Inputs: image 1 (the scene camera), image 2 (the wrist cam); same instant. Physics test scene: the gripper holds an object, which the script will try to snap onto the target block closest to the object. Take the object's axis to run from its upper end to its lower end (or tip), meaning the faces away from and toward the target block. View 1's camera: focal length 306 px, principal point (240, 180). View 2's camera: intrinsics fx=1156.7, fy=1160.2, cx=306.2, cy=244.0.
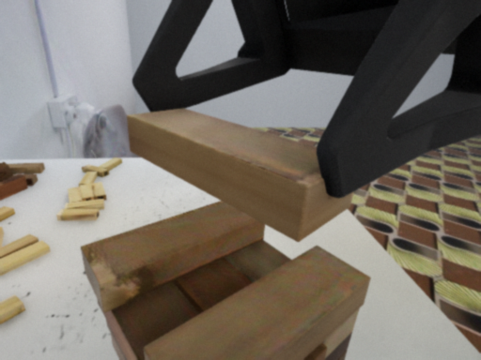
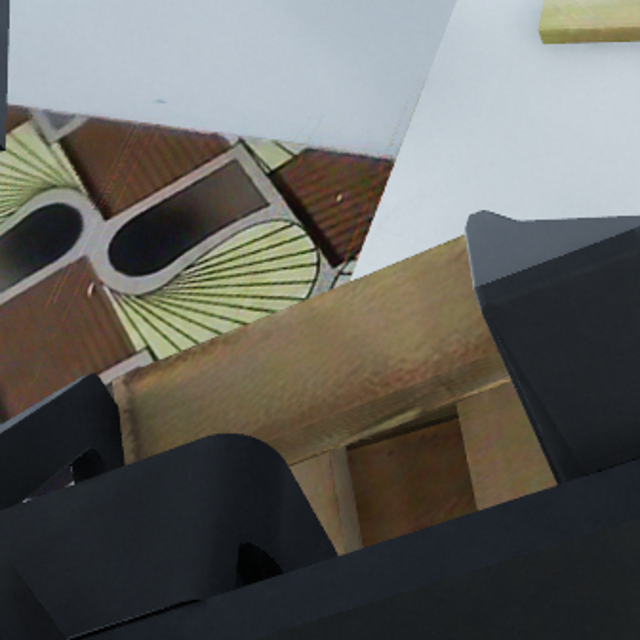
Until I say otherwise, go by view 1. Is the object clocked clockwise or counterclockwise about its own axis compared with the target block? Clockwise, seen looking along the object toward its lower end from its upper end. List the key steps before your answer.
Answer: Across its lower end, its midline runs from (191, 185) to (248, 166)
Matched to the target block, that would run from (189, 184) to (250, 167)
So it's rolled about 5° counterclockwise
Answer: Counterclockwise

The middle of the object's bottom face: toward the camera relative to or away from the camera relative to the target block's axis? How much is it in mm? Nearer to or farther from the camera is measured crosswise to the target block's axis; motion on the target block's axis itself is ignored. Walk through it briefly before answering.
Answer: View 1: lower end at (222, 175), target block at (222, 288)
View 2: lower end at (329, 389), target block at (417, 482)
Let g be the gap along the axis, d the offset away from view 1's camera, and s the offset to the right in view 1
s ≈ -1.1 mm
In view 1 it looks 31.4 mm out along the axis: 0.72 g + 0.7 d = 31.4
In view 2 it looks 21.6 mm out along the axis: 0.41 g - 0.85 d - 0.33 s = 21.6
Solving: g = 46.2 mm, d = -2.7 mm
Answer: Toward, 2.7 mm

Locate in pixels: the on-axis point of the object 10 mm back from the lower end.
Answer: (223, 142)

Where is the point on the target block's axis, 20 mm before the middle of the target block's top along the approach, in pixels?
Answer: (224, 243)

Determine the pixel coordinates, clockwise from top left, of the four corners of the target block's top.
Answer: (176, 281), (224, 257), (271, 297), (220, 331)

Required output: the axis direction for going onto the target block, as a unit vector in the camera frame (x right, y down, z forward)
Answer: [-0.05, 0.91, 0.41]

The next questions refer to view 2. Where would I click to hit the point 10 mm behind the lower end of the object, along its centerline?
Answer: (308, 366)

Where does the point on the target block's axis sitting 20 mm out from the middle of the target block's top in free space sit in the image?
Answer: (386, 450)

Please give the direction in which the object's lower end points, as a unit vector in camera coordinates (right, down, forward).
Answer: [0.37, 0.47, 0.80]

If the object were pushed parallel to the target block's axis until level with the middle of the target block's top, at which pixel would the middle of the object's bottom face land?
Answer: (408, 473)

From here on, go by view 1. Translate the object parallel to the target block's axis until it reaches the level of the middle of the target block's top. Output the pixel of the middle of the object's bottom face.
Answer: (219, 294)

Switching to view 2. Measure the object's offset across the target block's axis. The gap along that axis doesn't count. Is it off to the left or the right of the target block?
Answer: left

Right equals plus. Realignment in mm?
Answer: 1.7 mm
